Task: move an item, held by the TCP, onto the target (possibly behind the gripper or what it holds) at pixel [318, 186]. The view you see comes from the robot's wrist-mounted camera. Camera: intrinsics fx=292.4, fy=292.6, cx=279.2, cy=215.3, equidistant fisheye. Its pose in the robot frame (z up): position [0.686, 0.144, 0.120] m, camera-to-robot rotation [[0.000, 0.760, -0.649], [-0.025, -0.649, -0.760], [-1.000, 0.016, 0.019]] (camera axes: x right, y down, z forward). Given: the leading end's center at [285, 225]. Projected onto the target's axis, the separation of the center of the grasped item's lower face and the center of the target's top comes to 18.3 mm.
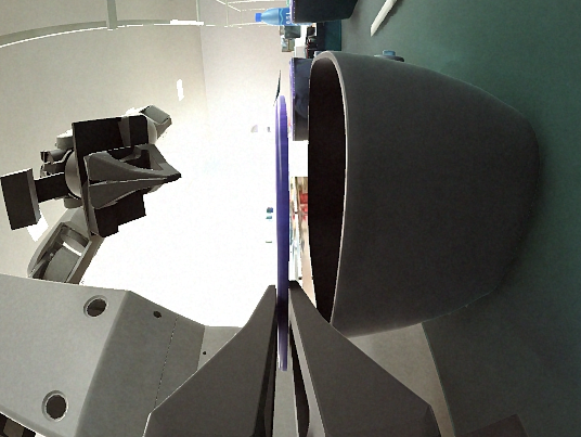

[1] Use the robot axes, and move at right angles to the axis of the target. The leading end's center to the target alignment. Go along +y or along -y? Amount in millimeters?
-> 19 mm +y
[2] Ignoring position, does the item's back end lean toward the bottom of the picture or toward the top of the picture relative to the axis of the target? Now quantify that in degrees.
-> 0.6 degrees up
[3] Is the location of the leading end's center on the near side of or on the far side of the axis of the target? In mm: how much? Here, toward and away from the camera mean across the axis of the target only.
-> Unclear from this view: somewhere between 4 mm to the near side and 15 mm to the far side. A closer look or another angle would help.
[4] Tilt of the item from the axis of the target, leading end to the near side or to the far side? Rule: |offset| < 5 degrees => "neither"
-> neither
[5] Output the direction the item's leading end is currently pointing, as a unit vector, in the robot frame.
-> [0.00, -0.02, -1.00]
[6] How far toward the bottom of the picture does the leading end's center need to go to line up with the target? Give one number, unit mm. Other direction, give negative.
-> -22
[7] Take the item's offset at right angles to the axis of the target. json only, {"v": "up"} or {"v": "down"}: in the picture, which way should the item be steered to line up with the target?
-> {"v": "up"}
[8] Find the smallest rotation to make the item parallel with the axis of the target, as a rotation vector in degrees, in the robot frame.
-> [1, 0, 0]
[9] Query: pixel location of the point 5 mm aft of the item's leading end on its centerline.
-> [277, 225]
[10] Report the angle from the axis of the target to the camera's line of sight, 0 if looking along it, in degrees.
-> 83.5
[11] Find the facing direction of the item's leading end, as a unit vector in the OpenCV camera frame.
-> [1.00, -0.01, 0.00]
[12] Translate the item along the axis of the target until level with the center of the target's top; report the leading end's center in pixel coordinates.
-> [317, 224]
